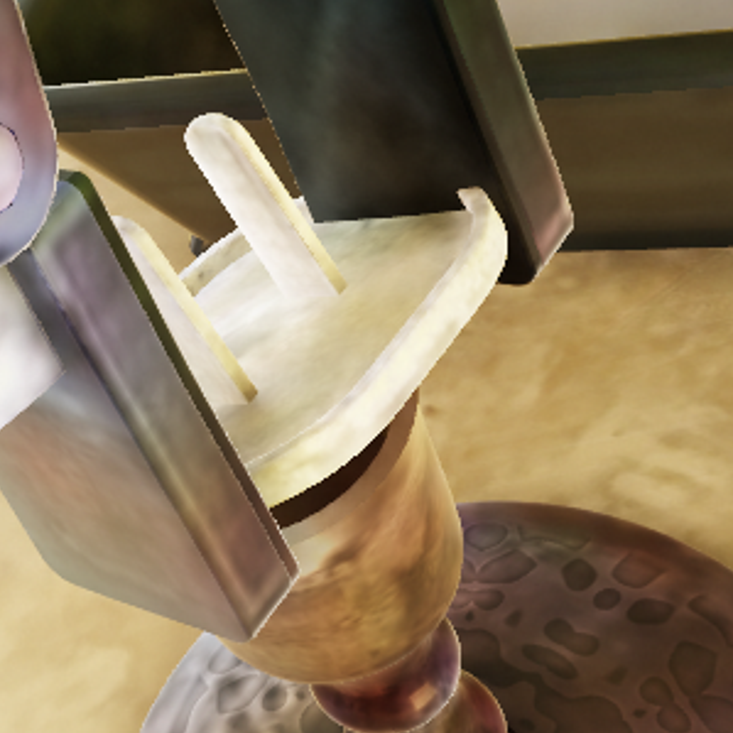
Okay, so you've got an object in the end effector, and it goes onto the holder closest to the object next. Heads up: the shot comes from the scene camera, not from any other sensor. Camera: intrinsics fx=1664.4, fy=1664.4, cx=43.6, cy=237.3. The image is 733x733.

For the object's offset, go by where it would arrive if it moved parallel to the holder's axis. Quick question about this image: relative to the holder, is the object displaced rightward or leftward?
It's displaced rightward.

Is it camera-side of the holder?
Yes.

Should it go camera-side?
No.

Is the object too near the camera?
Yes

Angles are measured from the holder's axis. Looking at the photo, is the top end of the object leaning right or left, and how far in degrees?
Left, 6.7°

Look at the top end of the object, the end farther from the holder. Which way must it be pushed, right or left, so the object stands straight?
Right

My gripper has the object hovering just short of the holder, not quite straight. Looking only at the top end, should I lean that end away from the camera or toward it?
Toward the camera.

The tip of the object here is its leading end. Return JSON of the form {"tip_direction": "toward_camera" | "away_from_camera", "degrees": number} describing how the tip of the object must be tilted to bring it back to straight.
{"tip_direction": "away_from_camera", "degrees": 22.5}
